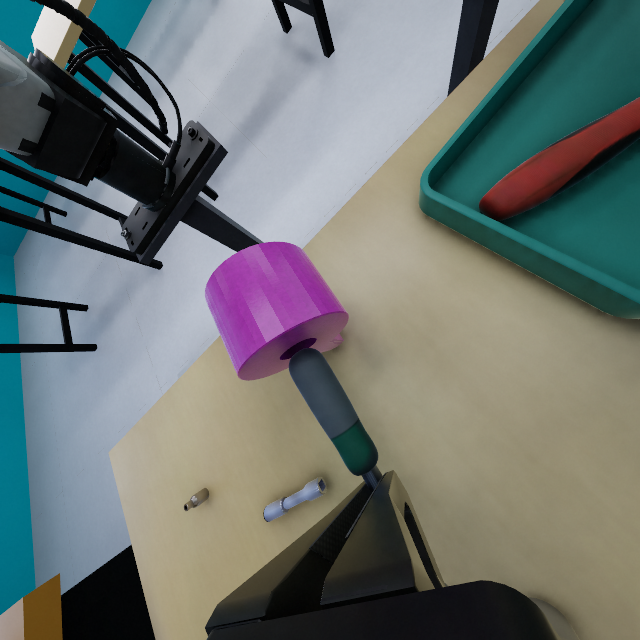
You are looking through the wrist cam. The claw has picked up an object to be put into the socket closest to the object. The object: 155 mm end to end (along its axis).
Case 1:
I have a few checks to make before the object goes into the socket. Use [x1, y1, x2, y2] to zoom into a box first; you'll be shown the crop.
[240, 340, 410, 510]
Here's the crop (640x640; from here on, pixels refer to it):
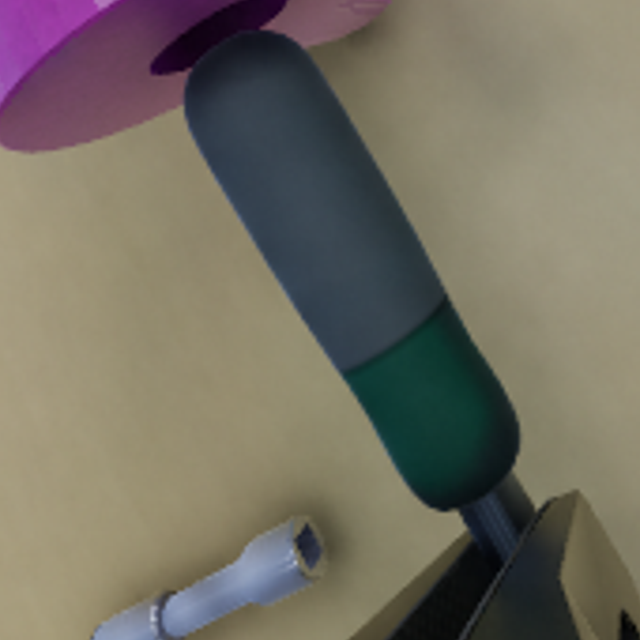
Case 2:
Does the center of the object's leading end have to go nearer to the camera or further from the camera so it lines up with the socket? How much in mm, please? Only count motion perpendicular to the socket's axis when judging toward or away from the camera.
Can't tell exactly from this view: somewhere between 4.0 mm nearer and 7.0 mm further. A closer look or another angle would help.
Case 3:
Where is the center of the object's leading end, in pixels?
[224, 44]
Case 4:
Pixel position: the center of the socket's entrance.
[221, 34]
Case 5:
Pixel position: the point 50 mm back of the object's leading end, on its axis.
[396, 343]
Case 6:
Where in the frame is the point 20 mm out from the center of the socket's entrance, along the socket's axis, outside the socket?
[282, 142]
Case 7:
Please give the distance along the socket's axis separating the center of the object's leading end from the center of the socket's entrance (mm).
2.1 mm
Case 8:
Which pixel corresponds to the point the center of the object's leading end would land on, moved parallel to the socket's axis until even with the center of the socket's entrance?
[217, 33]
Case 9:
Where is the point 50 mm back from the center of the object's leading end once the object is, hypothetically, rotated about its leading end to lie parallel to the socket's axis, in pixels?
[393, 347]
